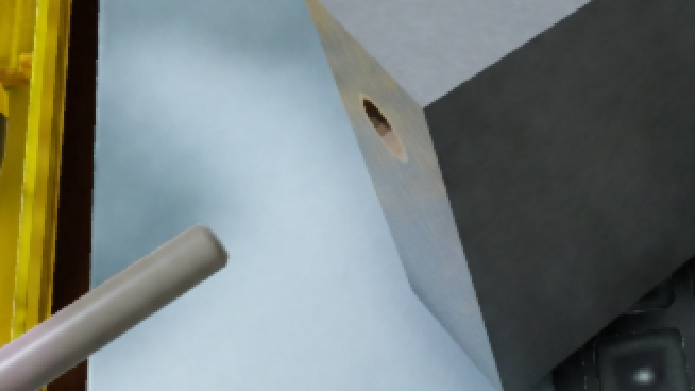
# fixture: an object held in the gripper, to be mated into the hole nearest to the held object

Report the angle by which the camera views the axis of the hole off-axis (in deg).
78°

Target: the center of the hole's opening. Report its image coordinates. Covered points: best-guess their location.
(382, 127)

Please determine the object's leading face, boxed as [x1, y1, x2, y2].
[204, 218, 233, 261]

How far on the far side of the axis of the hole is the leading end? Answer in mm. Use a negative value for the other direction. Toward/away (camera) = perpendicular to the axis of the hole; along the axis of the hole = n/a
8.7

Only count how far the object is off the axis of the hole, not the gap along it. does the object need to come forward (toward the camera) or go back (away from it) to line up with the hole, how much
forward, 8.7 mm

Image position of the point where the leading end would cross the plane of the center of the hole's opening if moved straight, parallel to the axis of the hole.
(374, 140)

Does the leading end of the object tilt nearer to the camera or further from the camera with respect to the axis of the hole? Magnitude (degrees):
Nearer, 7°

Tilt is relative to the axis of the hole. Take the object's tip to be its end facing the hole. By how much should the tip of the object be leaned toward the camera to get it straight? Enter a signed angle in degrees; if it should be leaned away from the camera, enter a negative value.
-7°

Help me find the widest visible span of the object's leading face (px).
52 px

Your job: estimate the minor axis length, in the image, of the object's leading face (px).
4 px

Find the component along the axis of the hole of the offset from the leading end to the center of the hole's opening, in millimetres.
22.8 mm

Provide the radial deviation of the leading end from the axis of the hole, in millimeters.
8.7 mm
